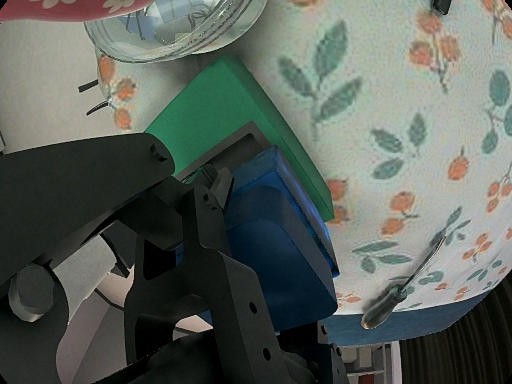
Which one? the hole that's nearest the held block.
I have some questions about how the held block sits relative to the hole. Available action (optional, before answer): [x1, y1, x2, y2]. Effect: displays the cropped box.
[110, 90, 370, 350]
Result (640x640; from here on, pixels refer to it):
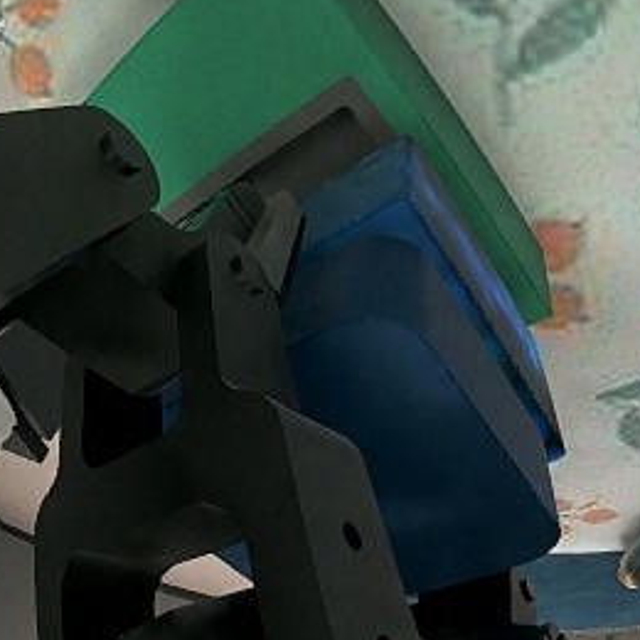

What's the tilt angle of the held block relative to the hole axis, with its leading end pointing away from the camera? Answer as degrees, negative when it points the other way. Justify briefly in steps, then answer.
Leading end at (366, 307)
30 mm back along its center line: (352, 388)
If it were straight, that would be at (341, 404)
The difference has a component of 16.9 px nearer to the camera
At about 3.03 px/mm, that's 16.9 / 3.03 = 5.6 mm
Its rear end leans asin(5.6 / 30) = 11° that way, so its leading end points further from the camera
Answer: 11

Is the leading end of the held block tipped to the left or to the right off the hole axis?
left

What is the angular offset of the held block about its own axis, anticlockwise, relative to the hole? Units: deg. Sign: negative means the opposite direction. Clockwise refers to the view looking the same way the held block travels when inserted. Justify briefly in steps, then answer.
Across its leading end, its midline runs from (268, 356) to (481, 247)
Matched to the hole, that would run from (270, 358) to (479, 244)
So it's rolled about 2° clockwise
Answer: -2

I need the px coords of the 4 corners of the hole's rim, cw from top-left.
(169, 226), (346, 103), (490, 300), (310, 370)

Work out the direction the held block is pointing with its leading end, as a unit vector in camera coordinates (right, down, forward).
[0.10, -0.44, 0.89]

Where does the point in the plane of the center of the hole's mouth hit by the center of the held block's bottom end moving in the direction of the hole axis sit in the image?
(375, 272)
